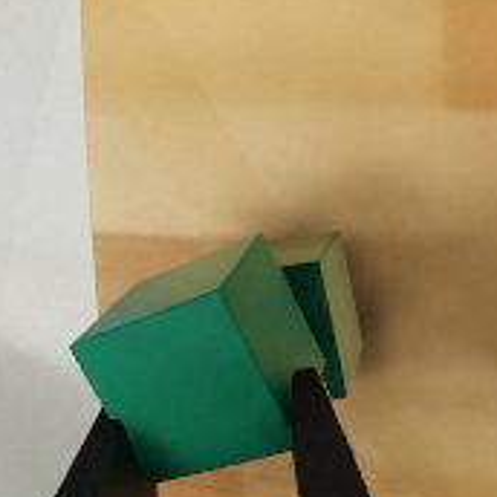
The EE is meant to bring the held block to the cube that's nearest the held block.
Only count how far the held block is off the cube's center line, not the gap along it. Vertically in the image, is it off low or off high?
High

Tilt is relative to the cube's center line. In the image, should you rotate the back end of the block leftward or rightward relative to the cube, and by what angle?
Leftward, 2°

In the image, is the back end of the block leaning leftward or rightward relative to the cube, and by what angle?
Rightward, 2°

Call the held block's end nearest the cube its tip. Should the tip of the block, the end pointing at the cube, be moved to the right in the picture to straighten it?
Yes

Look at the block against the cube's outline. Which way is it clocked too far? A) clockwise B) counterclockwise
B

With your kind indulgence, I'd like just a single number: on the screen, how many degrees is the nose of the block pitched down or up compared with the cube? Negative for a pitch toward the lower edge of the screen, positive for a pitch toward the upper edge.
+5°

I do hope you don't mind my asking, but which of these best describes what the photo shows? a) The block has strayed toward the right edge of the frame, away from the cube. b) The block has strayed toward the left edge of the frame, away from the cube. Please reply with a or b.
b

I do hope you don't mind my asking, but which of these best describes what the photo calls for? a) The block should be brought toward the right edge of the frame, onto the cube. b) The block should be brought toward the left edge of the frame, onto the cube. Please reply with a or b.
a

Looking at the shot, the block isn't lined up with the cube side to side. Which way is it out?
Left

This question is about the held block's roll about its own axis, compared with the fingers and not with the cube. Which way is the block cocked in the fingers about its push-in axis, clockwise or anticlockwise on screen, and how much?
anticlockwise, 11°
